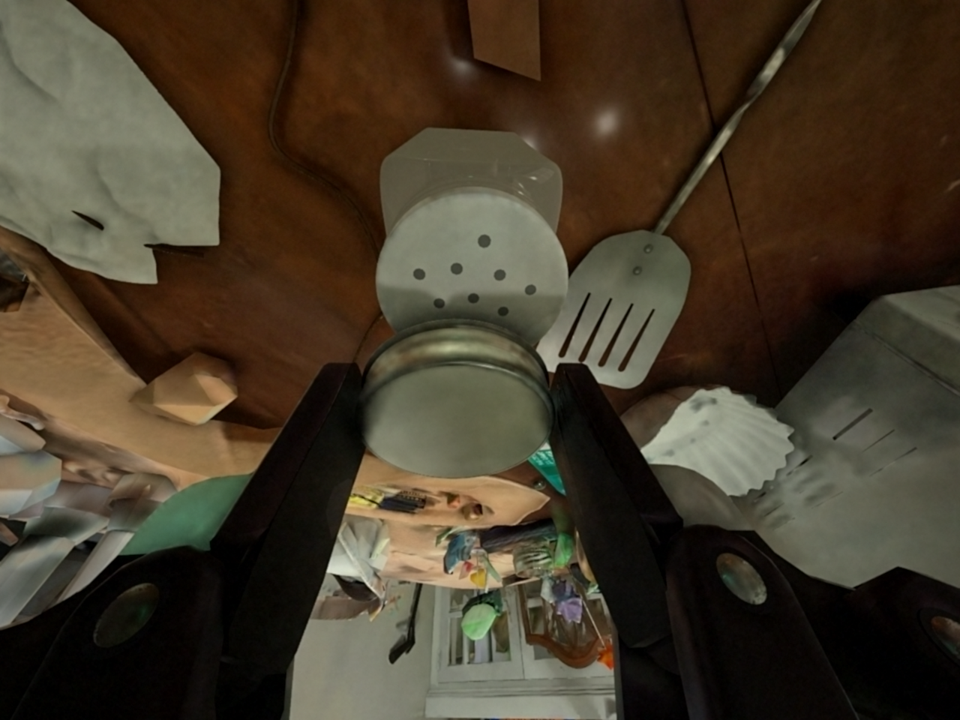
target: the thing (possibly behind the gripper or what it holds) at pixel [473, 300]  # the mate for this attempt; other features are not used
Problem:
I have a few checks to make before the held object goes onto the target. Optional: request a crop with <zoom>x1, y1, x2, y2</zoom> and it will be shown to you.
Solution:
<zoom>220, 210, 700, 690</zoom>
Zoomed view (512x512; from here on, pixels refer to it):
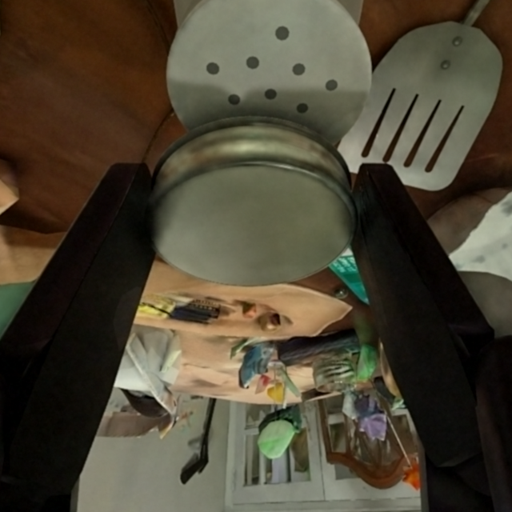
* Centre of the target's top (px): (270, 96)
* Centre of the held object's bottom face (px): (253, 196)
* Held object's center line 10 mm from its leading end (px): (253, 233)
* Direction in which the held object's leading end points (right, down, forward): [-0.05, -0.66, 0.75]
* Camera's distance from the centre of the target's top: 6.0 cm
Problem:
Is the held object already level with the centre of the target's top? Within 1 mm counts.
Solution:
No
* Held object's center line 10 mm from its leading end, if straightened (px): (253, 234)
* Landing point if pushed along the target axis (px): (254, 180)
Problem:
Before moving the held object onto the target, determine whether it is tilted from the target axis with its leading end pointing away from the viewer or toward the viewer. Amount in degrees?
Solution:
1° away
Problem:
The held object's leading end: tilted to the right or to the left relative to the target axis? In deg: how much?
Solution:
0°
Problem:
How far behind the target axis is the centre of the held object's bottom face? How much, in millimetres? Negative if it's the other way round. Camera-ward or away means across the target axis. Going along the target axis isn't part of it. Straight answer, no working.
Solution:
23.1
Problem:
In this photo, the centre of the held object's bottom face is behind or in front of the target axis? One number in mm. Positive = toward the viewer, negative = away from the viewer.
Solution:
-23.1
